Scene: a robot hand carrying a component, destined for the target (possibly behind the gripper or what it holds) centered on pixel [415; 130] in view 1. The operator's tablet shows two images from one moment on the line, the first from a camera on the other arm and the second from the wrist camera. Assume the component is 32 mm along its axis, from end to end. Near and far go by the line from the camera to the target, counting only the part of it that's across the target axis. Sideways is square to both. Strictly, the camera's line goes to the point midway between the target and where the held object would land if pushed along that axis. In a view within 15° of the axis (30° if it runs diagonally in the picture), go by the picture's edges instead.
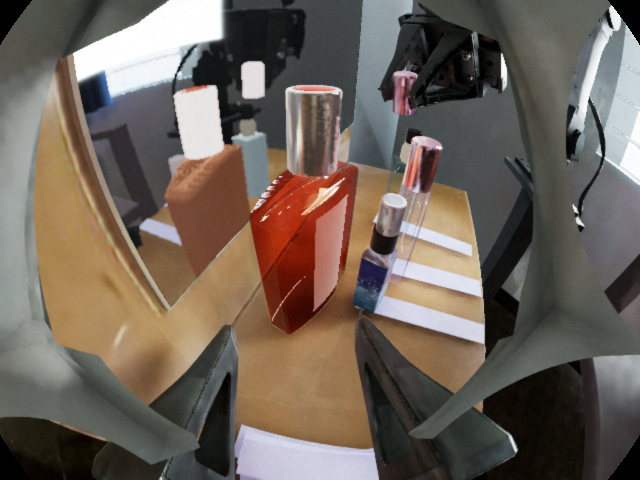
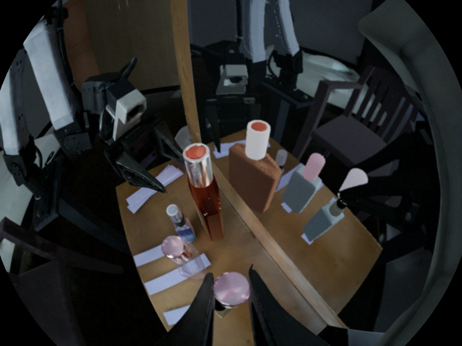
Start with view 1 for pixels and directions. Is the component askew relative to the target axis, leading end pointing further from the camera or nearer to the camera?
further
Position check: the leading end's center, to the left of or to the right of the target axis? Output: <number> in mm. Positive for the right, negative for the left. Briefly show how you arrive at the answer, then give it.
Leading end at [404, 111], target at [415, 130]
Gap along the axis ≈ 13.7 mm
Pushed straight on, it lands at [401, 128]
Its miss has a component of 13.8 px to the left
Scale that way ≈ 1.27 px/mm
Offset = 13.8 / 1.27 = 10.9 mm
So: -10.9
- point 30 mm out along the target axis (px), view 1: [421, 94]
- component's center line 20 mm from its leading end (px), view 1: [405, 87]
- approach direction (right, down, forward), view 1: [-0.04, 0.75, 0.66]
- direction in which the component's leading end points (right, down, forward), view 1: [0.09, 0.69, 0.72]
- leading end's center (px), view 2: [230, 294]
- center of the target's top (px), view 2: [219, 303]
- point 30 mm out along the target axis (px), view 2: [216, 308]
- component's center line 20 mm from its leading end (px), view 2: [231, 291]
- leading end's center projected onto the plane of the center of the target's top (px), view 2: [230, 293]
